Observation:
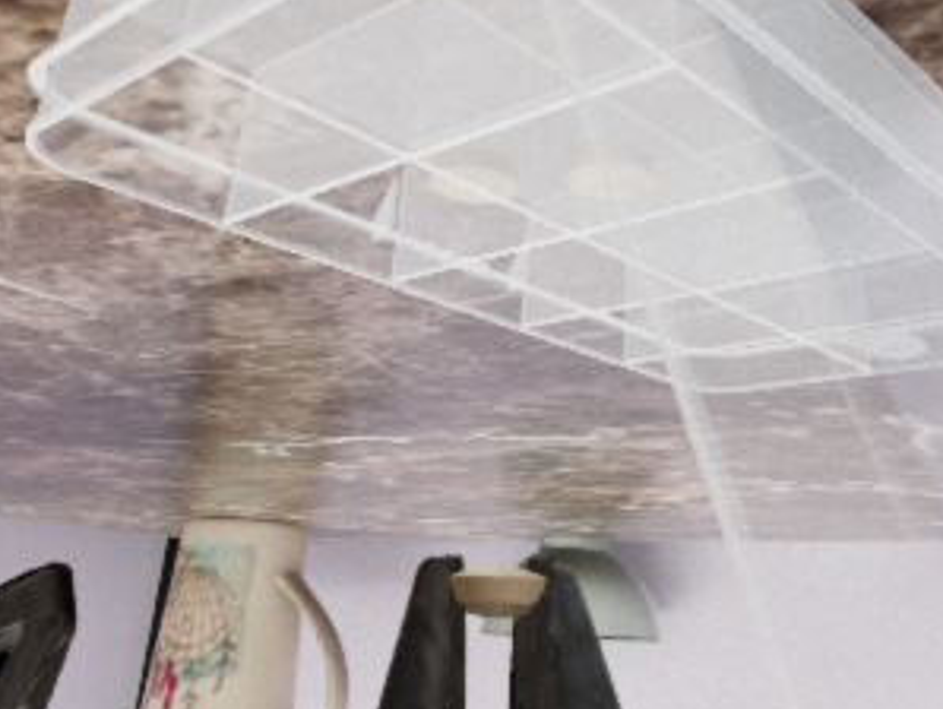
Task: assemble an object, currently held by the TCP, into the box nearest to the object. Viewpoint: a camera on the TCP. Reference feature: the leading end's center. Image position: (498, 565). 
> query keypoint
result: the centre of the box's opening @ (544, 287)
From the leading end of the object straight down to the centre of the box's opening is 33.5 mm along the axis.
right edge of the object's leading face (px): (549, 566)
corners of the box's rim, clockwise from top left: (395, 282), (575, 237), (695, 292), (520, 326)
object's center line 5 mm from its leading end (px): (496, 611)
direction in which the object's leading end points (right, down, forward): [0.02, -0.92, 0.40]
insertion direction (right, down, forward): [0.04, -0.91, 0.41]
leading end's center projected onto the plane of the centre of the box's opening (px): (515, 291)
